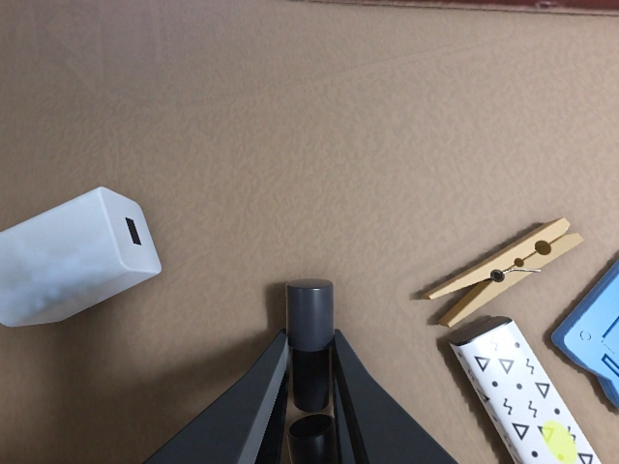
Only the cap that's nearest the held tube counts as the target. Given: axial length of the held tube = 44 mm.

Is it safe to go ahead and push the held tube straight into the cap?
Not yet. Tilt the held tube's tail end 9 deg left and 15 deg away from the camera, pivoting on its leading end. Move the held tube 1.9 mm left and 2.6 mm toward the camera. Then guide it straight in.
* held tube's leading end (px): (311, 399)
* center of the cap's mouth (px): (310, 424)
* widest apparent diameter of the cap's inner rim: 44 px
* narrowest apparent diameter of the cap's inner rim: 21 px
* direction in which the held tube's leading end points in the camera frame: [0.01, 1.00, 0.02]
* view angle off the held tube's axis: 56 deg
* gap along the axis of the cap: 6.9 mm
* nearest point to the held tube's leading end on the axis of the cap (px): (306, 403)
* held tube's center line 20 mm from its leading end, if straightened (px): (300, 343)
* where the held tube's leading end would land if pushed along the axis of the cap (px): (315, 420)
